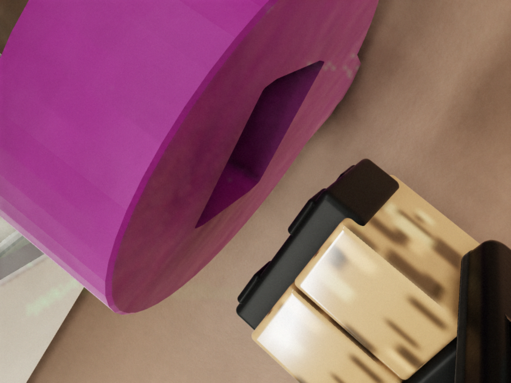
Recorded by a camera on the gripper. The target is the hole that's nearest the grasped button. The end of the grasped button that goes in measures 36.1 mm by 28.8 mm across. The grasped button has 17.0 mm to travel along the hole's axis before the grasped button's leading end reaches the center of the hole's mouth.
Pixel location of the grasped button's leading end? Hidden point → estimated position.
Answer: (295, 230)

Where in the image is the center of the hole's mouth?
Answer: (260, 143)

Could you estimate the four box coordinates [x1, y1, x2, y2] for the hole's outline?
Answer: [192, 57, 327, 233]

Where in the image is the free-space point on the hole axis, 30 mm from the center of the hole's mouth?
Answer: (378, 226)

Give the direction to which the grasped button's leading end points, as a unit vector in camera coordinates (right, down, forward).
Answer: [-0.74, -0.64, 0.20]

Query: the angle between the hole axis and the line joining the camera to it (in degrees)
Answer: 76°

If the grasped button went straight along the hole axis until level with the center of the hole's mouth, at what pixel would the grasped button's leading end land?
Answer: (230, 183)

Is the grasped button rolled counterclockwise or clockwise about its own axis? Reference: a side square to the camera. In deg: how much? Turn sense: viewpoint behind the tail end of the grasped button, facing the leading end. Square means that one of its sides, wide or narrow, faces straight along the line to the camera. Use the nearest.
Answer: counterclockwise, 34°

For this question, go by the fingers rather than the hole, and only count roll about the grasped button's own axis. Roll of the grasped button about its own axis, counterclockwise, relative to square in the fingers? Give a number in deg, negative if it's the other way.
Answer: -1

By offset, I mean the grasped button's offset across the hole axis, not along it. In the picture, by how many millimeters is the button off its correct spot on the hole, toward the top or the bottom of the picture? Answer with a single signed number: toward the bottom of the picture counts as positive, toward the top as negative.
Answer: +10.6 mm

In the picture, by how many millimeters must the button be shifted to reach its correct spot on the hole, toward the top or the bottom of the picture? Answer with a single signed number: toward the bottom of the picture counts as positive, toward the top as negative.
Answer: -10.6 mm
